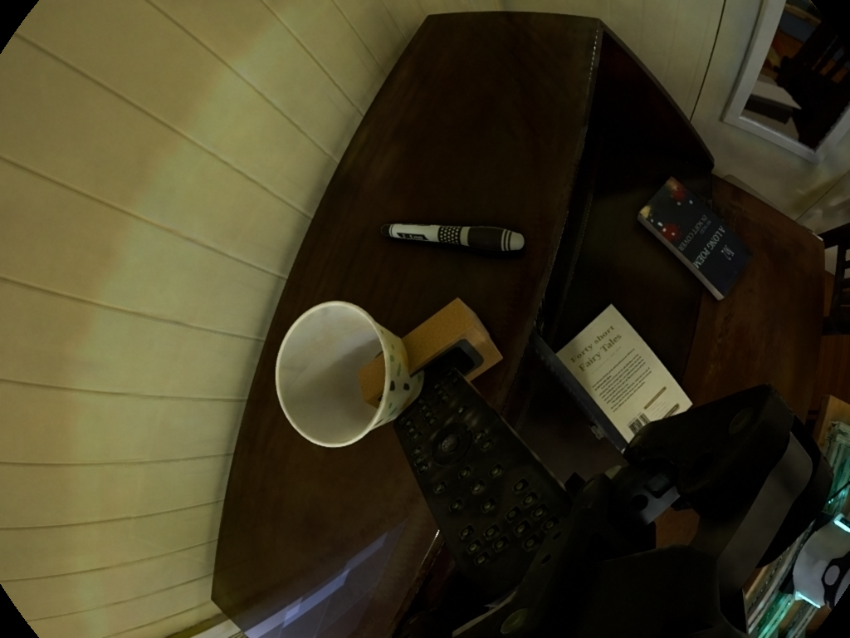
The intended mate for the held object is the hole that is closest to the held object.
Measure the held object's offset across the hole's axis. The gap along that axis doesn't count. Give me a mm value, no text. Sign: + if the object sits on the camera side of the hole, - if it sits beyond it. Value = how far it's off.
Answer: -3.4
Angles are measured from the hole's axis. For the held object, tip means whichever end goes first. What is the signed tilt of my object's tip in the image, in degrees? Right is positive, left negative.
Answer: -7.1°
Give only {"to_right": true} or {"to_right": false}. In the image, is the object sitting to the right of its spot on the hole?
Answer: {"to_right": false}
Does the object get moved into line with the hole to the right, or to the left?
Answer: right
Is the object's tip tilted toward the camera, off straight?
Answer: No.
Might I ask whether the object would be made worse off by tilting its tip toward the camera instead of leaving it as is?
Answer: No
